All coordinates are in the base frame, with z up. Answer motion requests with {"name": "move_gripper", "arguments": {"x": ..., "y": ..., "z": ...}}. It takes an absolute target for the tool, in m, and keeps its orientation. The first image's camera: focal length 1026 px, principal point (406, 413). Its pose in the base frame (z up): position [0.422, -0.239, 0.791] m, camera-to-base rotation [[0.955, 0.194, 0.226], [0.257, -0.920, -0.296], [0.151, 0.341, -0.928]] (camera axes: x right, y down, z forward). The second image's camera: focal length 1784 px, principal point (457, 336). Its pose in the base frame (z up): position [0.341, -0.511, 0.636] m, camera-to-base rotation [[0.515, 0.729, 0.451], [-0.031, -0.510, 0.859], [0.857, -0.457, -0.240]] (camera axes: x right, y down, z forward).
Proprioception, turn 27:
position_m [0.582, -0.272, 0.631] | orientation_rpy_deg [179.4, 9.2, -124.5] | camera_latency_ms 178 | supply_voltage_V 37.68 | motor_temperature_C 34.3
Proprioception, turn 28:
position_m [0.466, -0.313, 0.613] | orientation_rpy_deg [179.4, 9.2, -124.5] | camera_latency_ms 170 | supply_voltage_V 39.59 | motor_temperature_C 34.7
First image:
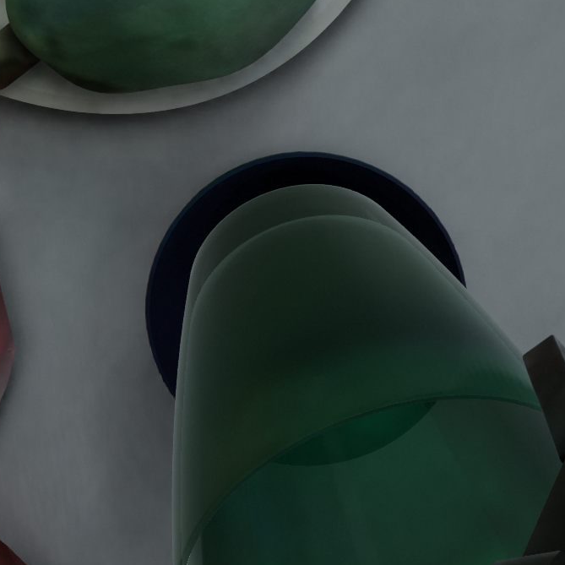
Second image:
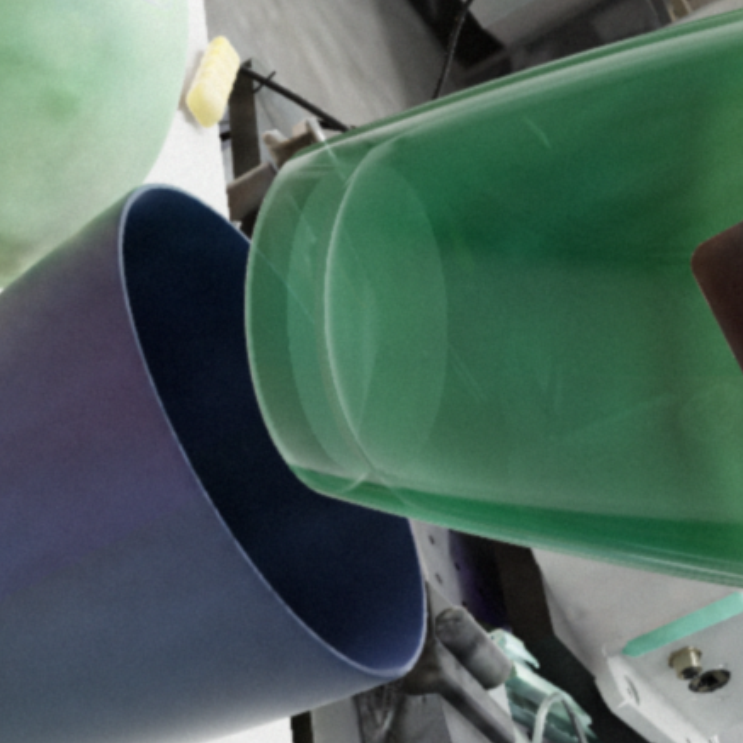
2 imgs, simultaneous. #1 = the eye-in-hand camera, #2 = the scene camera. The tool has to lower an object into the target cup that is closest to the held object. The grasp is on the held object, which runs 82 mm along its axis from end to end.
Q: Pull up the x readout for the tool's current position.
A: 0.466 m

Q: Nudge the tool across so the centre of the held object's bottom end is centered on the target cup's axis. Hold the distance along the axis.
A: {"name": "move_gripper", "arguments": {"x": 0.472, "y": -0.324, "z": 0.613}}
